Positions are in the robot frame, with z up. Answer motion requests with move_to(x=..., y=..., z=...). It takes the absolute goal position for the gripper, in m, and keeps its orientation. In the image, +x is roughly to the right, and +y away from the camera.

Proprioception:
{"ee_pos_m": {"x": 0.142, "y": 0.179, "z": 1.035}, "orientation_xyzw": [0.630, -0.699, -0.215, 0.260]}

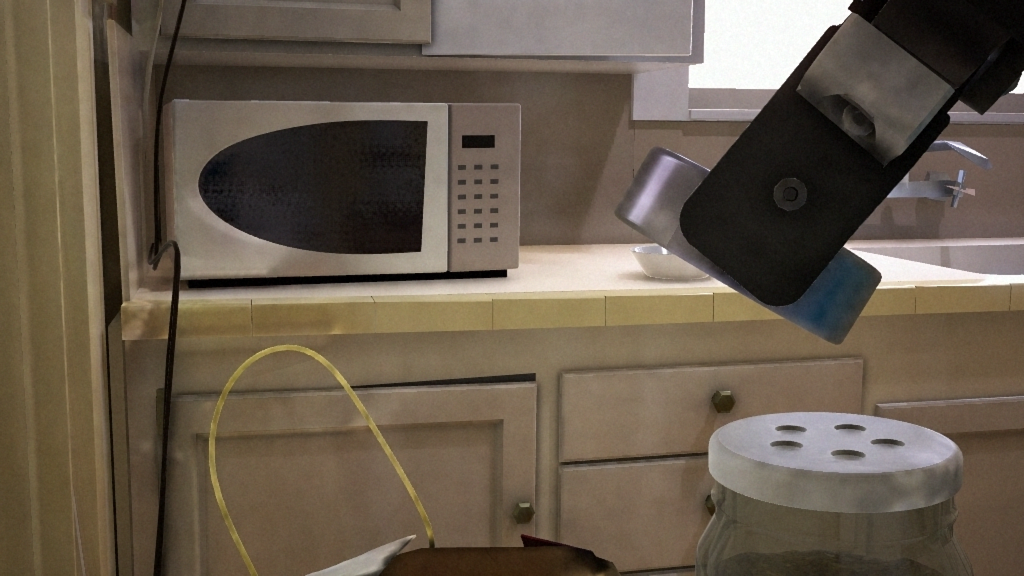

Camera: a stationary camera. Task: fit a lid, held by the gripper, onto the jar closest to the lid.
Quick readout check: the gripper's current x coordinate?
0.142
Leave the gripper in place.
move_to(x=0.142, y=0.179, z=1.035)
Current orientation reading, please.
[0.630, -0.699, -0.215, 0.260]
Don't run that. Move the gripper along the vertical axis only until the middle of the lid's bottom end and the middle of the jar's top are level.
move_to(x=0.142, y=0.179, z=1.011)
